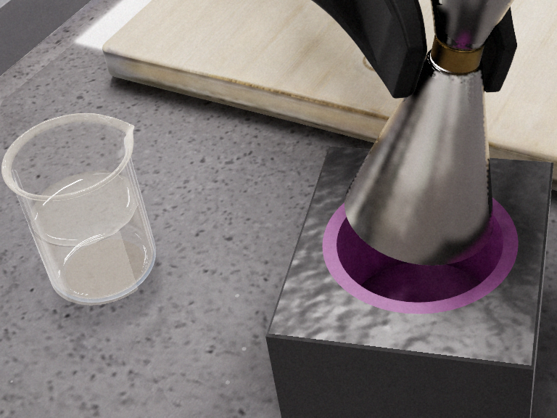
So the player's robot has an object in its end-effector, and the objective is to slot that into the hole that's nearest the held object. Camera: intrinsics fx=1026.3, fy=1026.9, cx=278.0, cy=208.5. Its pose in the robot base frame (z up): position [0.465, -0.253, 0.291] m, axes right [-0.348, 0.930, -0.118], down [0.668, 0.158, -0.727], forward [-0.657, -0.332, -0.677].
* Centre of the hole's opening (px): (418, 240)
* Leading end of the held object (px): (418, 211)
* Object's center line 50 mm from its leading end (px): (449, 82)
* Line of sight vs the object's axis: 48 degrees
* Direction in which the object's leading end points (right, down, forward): [-0.08, 0.72, 0.69]
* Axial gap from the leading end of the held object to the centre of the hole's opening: 7.1 mm
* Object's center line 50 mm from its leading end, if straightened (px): (414, 81)
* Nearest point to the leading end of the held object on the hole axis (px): (418, 224)
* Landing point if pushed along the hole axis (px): (419, 227)

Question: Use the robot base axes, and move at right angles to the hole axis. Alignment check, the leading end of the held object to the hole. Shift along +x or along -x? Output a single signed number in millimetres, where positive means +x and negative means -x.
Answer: 5.7

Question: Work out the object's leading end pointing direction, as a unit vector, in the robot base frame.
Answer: [0.06, -0.19, -0.98]

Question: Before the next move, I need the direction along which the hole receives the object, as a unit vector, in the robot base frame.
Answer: [0.00, 0.00, -1.00]

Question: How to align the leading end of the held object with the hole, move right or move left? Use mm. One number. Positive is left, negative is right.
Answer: 0.3

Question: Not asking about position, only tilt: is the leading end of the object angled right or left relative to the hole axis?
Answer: Left

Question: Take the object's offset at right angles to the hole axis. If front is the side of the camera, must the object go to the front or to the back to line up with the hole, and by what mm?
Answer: To the front, 5.8 mm.

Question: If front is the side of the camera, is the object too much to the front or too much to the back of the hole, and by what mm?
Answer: Too much to the back, 5.8 mm.
